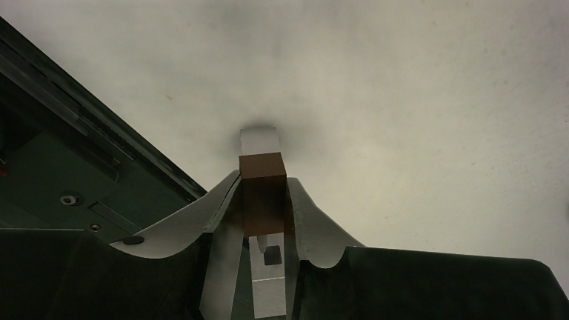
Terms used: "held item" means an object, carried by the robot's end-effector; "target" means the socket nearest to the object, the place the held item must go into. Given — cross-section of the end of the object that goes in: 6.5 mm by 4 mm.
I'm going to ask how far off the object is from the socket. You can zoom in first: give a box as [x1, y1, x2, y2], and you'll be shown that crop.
[210, 160, 340, 290]
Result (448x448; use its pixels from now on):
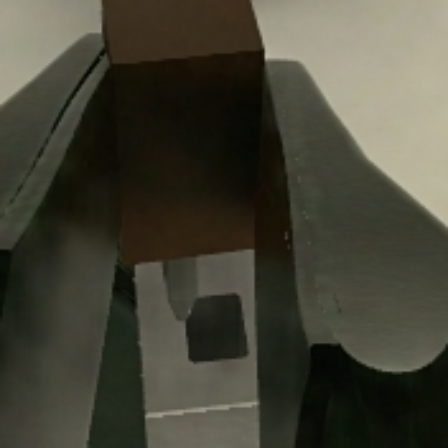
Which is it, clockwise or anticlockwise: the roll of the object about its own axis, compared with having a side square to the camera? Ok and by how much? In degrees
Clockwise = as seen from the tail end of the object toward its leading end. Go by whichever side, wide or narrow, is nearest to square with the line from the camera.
anticlockwise, 7.5°
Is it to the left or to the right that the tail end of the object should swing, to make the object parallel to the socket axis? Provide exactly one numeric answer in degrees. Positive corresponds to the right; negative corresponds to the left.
-1.0
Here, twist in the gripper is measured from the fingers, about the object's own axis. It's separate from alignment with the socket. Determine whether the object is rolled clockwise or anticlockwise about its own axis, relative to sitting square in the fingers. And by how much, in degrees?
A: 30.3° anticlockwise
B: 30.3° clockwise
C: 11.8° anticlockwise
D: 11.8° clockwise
C
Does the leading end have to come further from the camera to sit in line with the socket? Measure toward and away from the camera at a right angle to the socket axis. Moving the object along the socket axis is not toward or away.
yes
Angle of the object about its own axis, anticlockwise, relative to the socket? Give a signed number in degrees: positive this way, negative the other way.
2.9
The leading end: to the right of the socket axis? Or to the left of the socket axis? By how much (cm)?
left, 0.5 cm
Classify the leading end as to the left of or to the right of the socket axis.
left
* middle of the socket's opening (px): [215, 327]
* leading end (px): [179, 311]
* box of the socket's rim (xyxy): [182, 292, 249, 363]
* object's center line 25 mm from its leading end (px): [178, 191]
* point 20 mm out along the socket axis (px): [214, 241]
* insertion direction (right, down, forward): [-0.02, 0.75, 0.66]
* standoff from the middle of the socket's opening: 1.1 cm
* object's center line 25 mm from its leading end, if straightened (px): [175, 192]
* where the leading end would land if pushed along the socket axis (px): [181, 358]
